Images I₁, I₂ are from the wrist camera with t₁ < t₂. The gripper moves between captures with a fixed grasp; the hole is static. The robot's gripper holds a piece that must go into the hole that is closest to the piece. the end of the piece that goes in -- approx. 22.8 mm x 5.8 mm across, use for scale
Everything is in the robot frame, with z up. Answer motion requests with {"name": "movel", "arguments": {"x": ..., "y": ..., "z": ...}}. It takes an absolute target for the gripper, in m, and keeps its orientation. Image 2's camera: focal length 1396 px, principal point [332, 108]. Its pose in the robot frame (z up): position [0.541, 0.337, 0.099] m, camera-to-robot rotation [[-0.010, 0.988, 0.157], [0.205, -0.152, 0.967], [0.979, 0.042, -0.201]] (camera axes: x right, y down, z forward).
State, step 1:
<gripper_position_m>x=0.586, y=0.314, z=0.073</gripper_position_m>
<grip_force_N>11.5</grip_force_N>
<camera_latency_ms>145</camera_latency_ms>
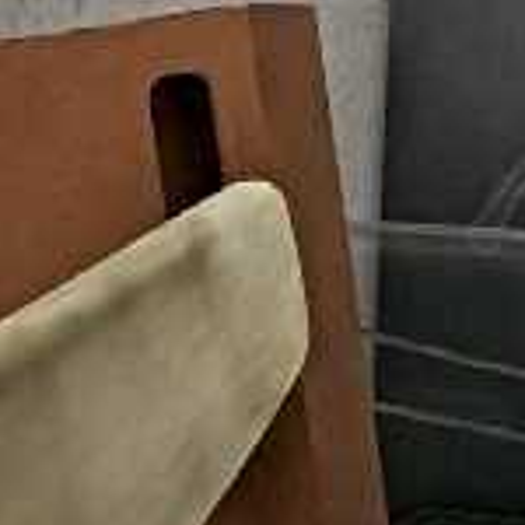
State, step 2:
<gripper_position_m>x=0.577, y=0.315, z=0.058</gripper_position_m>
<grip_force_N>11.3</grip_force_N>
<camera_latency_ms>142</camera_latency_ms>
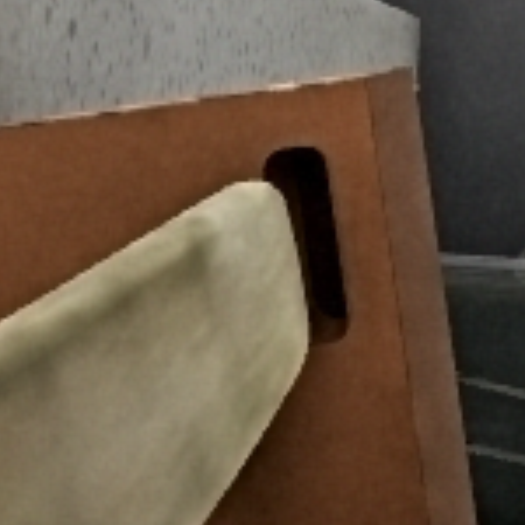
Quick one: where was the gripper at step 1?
x=0.586, y=0.314, z=0.073
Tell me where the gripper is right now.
x=0.577, y=0.315, z=0.058
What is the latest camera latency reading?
142 ms
